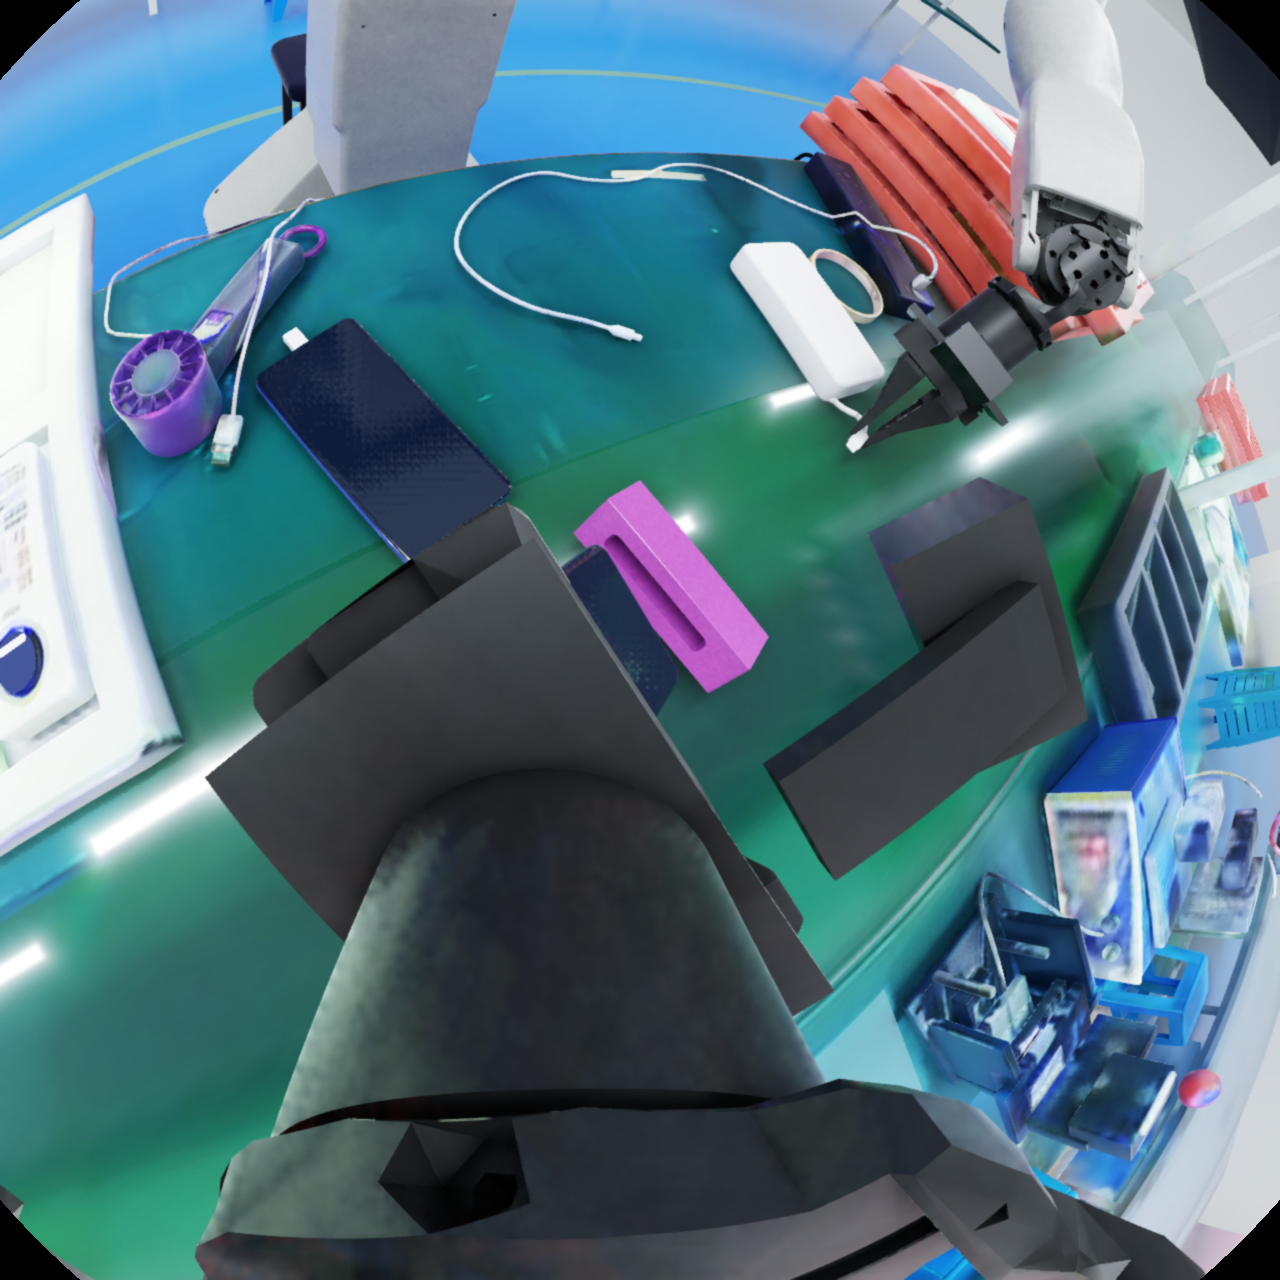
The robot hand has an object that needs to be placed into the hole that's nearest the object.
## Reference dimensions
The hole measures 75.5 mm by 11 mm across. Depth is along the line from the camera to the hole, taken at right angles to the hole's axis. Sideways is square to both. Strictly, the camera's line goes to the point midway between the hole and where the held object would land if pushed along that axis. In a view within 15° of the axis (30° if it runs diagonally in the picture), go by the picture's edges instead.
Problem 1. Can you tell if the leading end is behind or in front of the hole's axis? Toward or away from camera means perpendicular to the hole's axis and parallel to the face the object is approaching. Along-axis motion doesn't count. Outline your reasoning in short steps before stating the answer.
Leading end at [636, 612], hole at [655, 593]
Gap along the axis ≈ 39.6 mm
Pushed straight in, it lands at [671, 577]
Its miss has a component of 22.6 px toward the viewer
Scale that way ≈ 1.61 px/mm
Offset = 22.6 / 1.61 = 14.0 mm
Answer: in front
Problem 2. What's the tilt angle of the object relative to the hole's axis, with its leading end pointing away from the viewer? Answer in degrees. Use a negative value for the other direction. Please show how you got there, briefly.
If it were straight, the object would be seen about 39° from end-on
It's seen about 32° from end-on
Its back end leans 39 - 32 = 7° toward the viewer, so its leading end points away from the viewer
Answer: 7
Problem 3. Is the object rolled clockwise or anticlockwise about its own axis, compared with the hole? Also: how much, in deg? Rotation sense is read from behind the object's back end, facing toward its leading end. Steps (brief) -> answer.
Across its leading end, its midline runs from [597, 547] to [673, 673]
Matched to the hole, that would run from [586, 555] to [684, 667]
So it's rolled about 12° clockwise
Answer: clockwise, 12 degrees
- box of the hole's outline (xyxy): [604, 535, 705, 650]
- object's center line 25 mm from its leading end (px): [615, 636]
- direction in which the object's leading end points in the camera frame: [0.35, -0.44, 0.83]
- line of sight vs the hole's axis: 36 degrees
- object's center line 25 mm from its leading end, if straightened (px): [609, 638]
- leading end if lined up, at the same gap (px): [619, 628]
